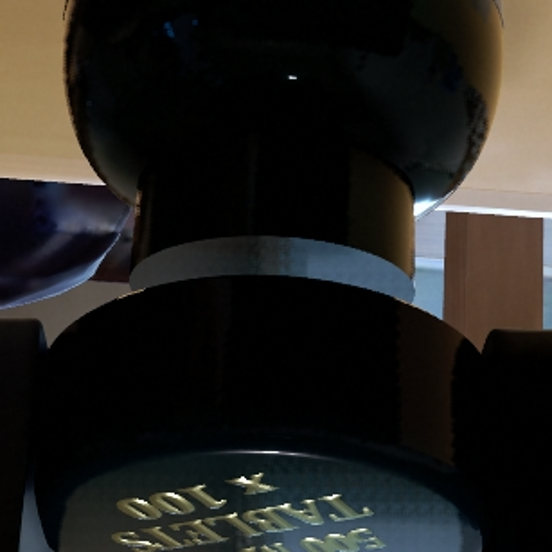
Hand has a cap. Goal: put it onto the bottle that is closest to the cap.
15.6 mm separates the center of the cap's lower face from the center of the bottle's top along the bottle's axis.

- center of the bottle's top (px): (271, 292)
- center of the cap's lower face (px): (265, 387)
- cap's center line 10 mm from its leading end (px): (262, 493)
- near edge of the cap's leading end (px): (269, 270)
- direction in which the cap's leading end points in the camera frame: [0.05, -0.83, 0.55]
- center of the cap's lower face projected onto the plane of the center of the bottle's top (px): (271, 228)
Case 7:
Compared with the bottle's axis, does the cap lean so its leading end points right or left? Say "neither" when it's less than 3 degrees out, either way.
neither
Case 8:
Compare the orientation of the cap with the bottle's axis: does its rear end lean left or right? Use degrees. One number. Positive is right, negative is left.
0
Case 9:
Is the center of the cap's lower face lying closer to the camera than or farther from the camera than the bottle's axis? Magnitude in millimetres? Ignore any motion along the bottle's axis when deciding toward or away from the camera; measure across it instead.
closer, 17.2 mm
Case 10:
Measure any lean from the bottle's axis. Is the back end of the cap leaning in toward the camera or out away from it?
toward
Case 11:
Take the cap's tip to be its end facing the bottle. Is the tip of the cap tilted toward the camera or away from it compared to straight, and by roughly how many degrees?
Away from the camera, 10°
